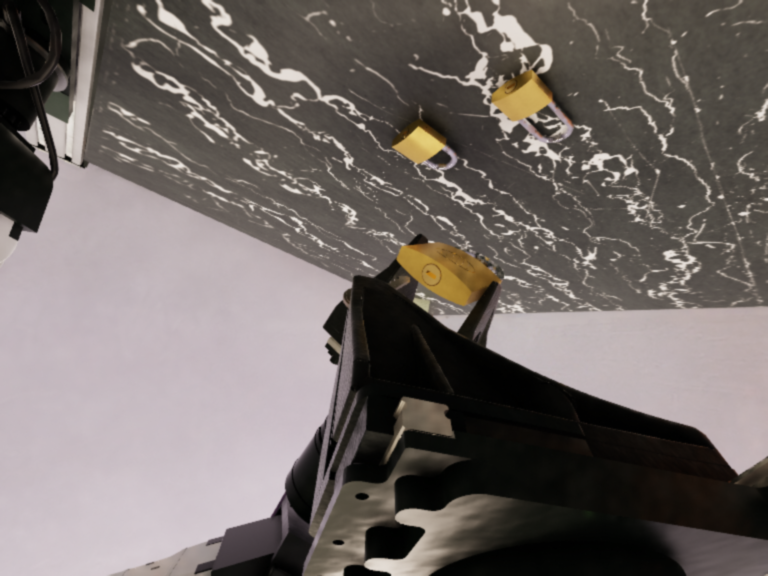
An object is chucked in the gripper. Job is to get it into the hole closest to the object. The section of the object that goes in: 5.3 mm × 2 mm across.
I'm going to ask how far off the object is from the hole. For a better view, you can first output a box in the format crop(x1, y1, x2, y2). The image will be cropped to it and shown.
crop(360, 240, 460, 340)
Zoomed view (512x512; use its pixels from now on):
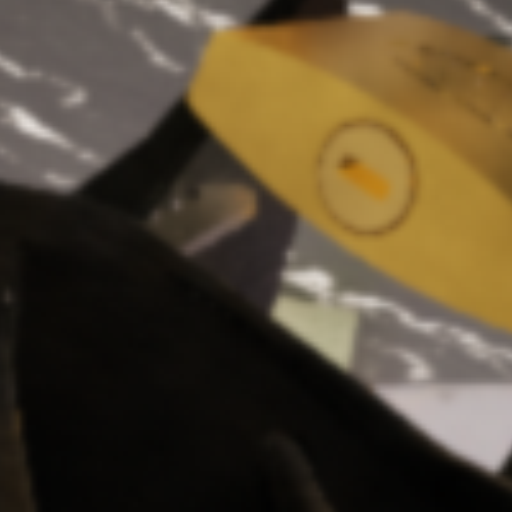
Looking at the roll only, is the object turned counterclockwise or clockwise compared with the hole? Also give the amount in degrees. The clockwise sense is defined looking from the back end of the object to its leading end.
Can't tell exactly from this view: somewhere between 2 degrees clockwise and 26 degrees counterclockwise. I'd look again from closer, or from another side.
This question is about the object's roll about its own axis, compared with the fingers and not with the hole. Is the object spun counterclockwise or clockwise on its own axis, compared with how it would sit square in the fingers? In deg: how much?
Can't tell exactly from this view: somewhere between 6 degrees clockwise and 22 degrees counterclockwise. I'd look again from closer, or from another side.
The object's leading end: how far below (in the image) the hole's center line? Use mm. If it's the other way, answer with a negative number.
-0.8
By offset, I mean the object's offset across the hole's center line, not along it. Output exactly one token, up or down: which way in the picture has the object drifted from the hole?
up
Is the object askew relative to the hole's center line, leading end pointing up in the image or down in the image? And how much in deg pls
10 degrees up
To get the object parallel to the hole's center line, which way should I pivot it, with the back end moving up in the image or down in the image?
up
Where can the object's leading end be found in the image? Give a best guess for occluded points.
[247, 195]
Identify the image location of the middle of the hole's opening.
[364, 178]
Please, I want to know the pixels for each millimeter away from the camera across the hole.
8.3
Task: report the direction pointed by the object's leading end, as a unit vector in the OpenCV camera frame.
[0.56, -0.31, 0.77]
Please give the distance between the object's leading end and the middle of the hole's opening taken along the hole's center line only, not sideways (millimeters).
22.2
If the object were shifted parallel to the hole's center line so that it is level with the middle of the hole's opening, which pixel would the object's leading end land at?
[374, 168]
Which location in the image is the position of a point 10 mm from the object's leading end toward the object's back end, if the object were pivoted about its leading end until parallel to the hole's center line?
[182, 210]
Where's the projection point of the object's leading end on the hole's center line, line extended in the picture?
[237, 206]
